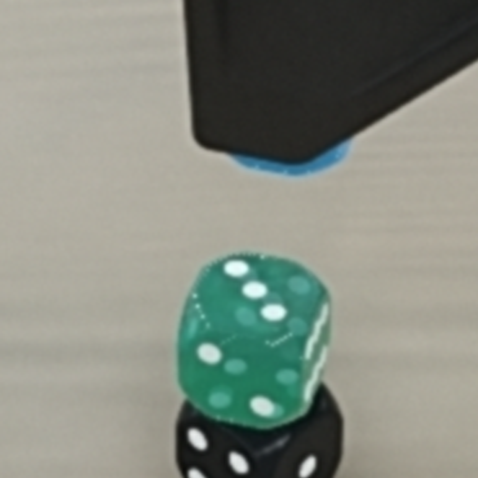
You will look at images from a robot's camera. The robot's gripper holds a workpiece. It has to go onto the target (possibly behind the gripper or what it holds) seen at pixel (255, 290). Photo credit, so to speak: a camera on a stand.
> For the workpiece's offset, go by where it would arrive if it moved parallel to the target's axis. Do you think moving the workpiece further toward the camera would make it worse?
Yes

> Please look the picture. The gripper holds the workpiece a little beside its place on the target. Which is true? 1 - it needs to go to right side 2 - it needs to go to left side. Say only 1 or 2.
2
